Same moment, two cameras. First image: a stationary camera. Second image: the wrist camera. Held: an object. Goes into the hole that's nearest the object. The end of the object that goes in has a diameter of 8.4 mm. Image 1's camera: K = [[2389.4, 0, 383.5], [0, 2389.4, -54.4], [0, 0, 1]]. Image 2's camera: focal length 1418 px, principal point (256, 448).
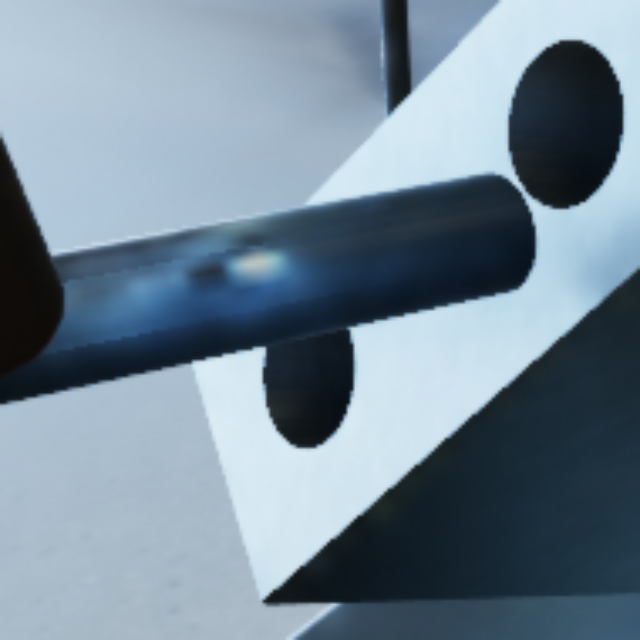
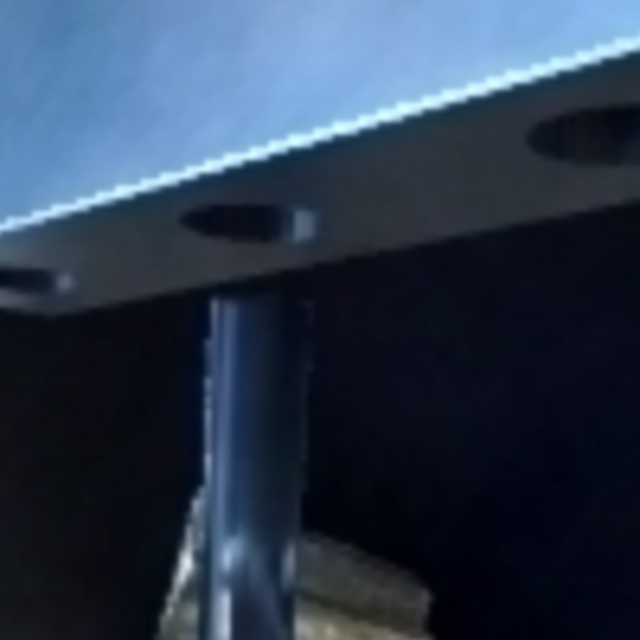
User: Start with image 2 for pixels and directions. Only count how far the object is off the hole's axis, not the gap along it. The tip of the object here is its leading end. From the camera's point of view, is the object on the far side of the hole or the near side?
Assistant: The far side
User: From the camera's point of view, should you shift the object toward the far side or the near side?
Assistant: The near side
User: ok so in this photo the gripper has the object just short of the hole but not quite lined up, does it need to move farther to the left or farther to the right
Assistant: farther to the left
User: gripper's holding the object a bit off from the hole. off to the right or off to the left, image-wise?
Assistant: to the right
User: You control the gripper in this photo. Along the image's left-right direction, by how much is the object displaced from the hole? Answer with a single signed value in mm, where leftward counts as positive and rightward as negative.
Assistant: -0.8 mm
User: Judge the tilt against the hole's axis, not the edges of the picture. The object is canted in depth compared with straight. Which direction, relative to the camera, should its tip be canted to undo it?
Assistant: Away from the camera
